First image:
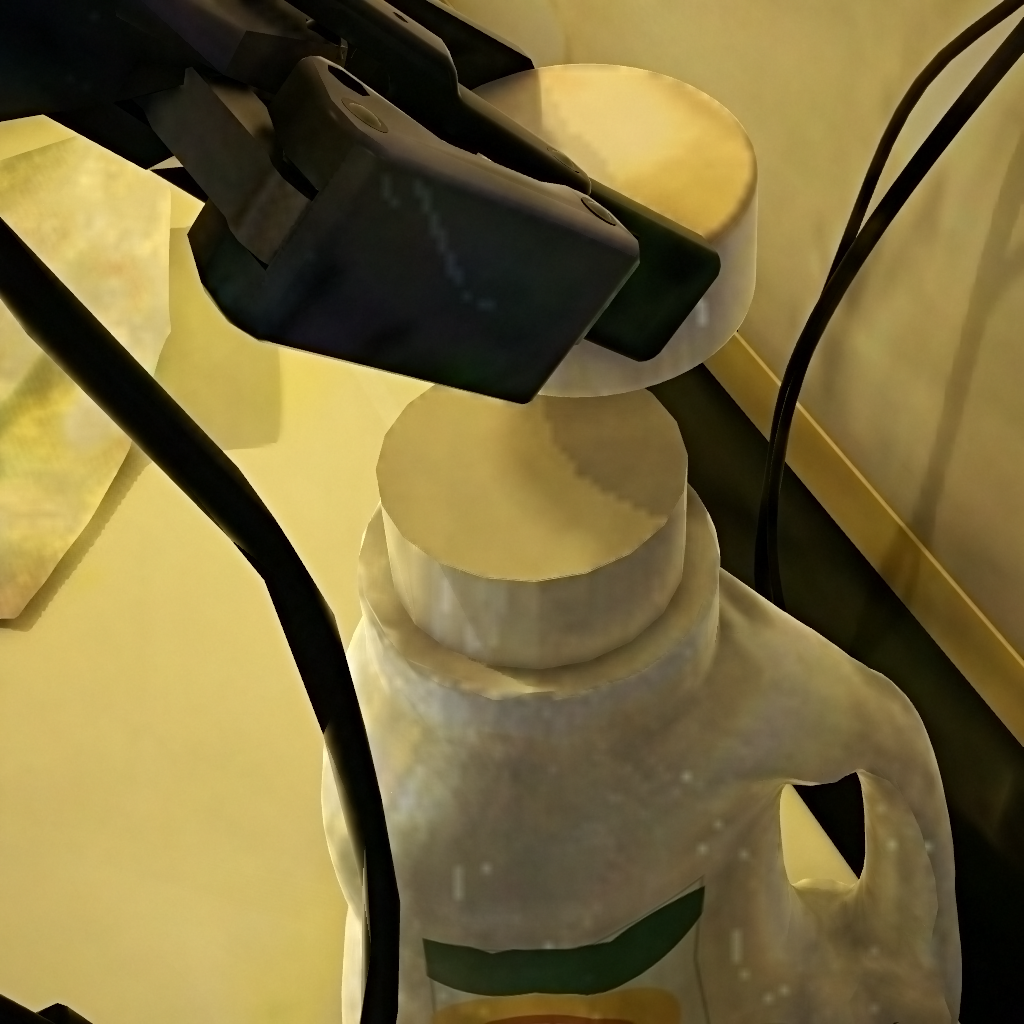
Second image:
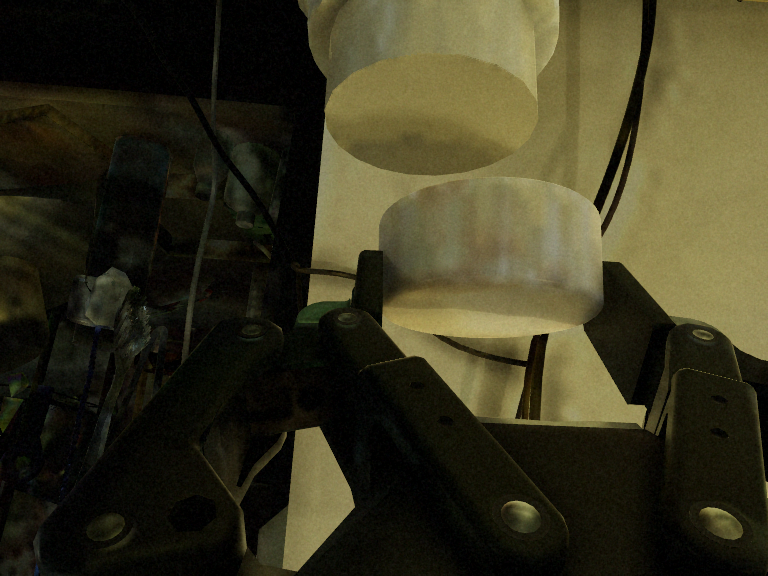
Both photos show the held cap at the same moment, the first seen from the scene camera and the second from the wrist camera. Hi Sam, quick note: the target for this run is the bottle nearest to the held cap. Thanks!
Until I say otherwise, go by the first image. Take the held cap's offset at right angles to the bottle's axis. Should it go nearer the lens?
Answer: Yes
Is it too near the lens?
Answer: No
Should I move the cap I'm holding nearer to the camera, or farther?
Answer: I should move it nearer.
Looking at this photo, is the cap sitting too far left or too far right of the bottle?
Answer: It's sitting too far right.
